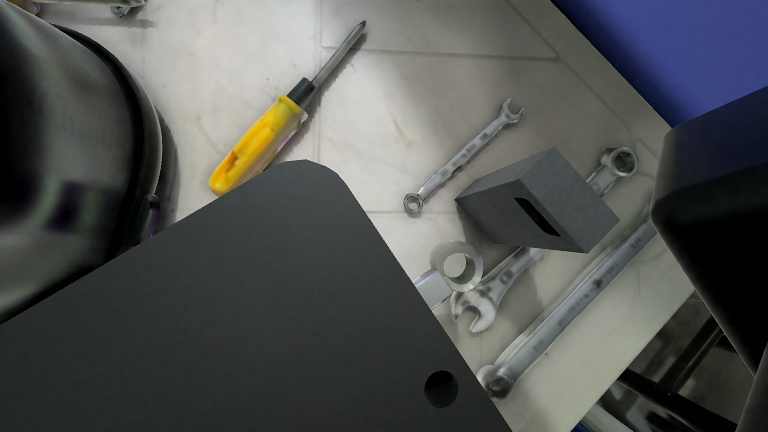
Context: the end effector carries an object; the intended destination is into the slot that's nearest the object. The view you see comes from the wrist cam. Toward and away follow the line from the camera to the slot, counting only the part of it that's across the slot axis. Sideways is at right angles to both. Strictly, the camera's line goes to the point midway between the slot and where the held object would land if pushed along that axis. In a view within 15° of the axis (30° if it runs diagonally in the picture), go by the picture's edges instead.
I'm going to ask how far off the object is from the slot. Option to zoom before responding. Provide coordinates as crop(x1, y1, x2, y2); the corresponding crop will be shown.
crop(360, 130, 590, 360)
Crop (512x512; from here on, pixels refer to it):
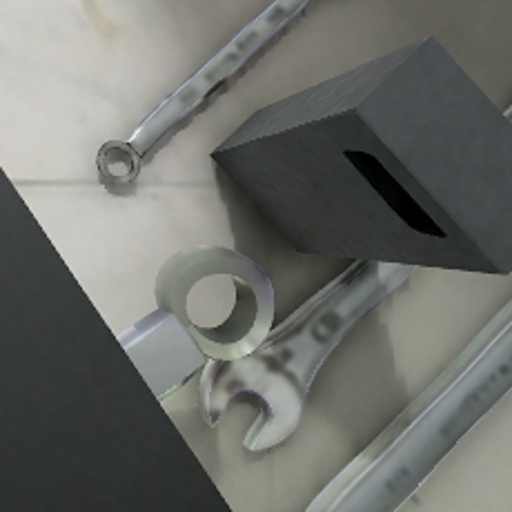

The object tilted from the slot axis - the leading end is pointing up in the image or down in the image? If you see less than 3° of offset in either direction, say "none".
Down

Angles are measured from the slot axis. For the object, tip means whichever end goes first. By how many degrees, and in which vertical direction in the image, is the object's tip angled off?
8.7° down

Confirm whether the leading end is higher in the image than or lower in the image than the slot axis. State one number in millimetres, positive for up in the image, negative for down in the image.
7.4

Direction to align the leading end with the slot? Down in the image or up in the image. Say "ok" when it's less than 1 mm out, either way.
Down
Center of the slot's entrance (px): (392, 193)
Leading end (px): (259, 270)
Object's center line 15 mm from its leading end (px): (201, 311)
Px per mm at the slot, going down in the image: 5.1
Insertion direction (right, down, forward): [0.73, -0.68, 0.09]
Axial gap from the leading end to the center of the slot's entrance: 31.9 mm
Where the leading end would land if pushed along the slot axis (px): (364, 167)
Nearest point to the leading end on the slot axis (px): (286, 297)
